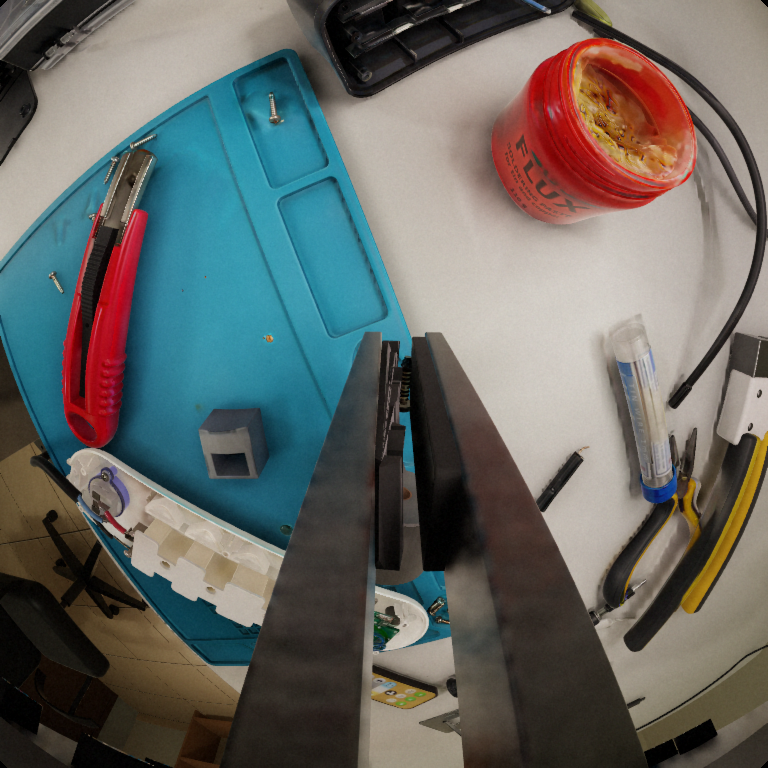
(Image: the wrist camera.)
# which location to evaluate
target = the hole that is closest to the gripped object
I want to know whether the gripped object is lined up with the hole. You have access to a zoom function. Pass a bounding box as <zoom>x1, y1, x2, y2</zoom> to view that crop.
<zoom>280, 310, 520, 550</zoom>
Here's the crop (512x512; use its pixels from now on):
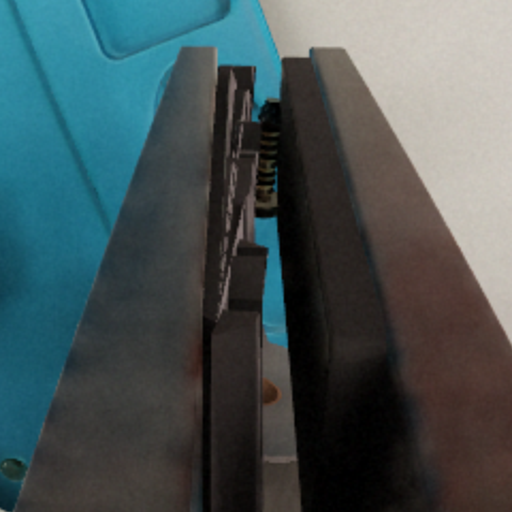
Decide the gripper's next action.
Tilt the gripped object's back end 3.7° to the right and 12.1° further from the camera, pivoting on its leading end. Shift the gripped object 4 mm to the right and 3 mm nearer to the camera. Then guide it straight in.
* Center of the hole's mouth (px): (250, 389)
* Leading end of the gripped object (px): (259, 212)
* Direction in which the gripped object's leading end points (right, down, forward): [-0.11, 0.88, 0.46]
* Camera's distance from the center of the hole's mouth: 9.4 cm
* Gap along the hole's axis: 21 mm
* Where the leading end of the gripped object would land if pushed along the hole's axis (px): (221, 367)
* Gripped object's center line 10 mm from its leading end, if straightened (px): (278, 126)
